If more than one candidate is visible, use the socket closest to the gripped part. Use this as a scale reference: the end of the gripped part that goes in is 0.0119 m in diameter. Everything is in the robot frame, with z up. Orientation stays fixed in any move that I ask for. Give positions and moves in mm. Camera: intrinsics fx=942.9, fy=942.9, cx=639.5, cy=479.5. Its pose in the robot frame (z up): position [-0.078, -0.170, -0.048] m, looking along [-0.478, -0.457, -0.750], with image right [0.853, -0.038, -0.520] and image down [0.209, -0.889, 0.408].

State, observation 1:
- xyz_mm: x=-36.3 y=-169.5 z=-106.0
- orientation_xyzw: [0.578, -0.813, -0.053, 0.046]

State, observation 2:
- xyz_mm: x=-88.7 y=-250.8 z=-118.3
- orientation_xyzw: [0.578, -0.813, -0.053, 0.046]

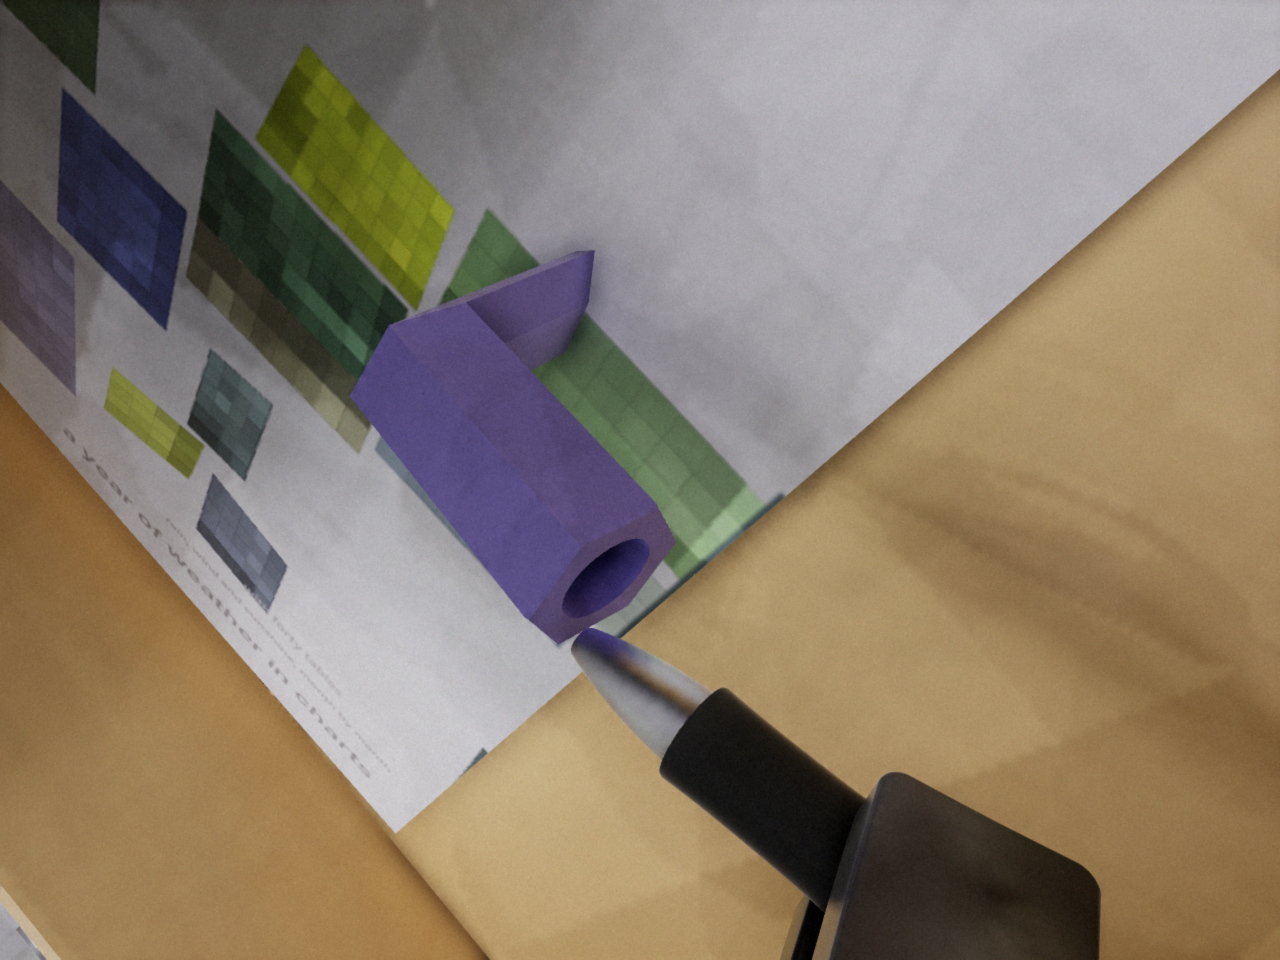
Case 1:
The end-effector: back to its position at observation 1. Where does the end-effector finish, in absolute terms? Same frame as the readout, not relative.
x=-36.3 y=-169.5 z=-106.0

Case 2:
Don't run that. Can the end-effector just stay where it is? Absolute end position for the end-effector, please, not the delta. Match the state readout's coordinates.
x=-88.7 y=-250.8 z=-118.3
